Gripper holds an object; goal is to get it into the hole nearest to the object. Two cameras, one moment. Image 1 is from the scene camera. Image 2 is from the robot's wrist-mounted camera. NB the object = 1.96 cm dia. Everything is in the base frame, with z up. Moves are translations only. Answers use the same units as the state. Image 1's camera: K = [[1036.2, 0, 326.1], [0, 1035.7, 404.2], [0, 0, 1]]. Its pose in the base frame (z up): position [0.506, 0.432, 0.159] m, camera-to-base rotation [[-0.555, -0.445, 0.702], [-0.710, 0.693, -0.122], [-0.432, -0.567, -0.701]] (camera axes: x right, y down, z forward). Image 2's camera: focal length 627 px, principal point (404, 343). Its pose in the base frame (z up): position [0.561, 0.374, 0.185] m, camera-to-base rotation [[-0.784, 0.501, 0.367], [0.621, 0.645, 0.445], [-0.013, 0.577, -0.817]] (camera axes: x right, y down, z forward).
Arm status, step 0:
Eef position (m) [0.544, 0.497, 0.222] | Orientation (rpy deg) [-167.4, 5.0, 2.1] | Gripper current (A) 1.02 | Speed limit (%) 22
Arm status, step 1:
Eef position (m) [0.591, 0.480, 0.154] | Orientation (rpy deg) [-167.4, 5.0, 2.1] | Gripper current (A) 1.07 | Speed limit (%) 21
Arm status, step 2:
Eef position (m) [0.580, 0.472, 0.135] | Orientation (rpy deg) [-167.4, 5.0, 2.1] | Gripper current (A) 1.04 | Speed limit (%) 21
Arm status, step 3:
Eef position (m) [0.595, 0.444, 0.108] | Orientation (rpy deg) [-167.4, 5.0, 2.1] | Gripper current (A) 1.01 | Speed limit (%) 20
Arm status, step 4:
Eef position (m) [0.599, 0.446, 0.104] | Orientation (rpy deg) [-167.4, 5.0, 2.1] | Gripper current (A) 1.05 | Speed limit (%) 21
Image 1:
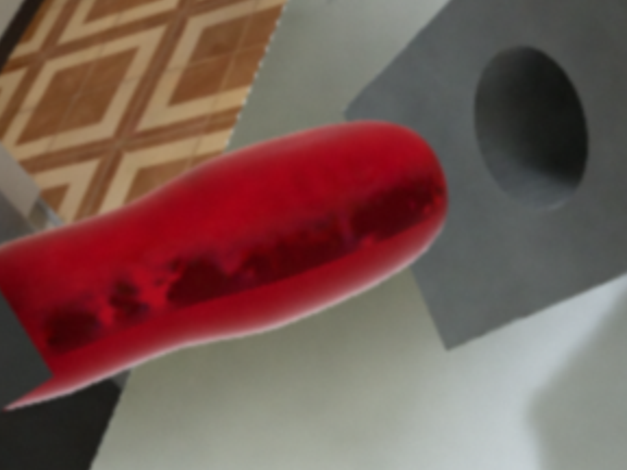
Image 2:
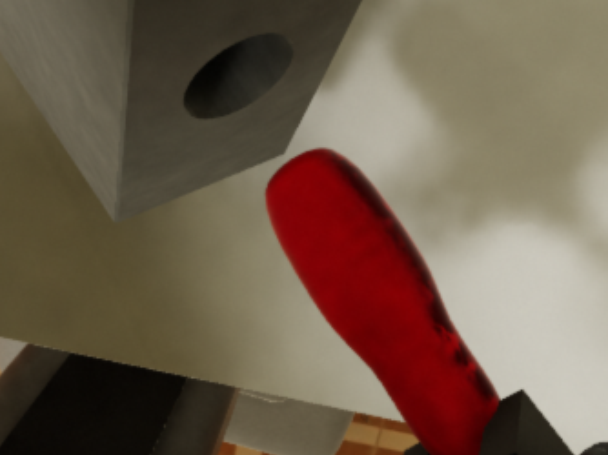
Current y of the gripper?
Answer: 0.446
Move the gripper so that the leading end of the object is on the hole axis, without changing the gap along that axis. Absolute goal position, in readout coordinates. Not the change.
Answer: [0.598, 0.445, 0.106]
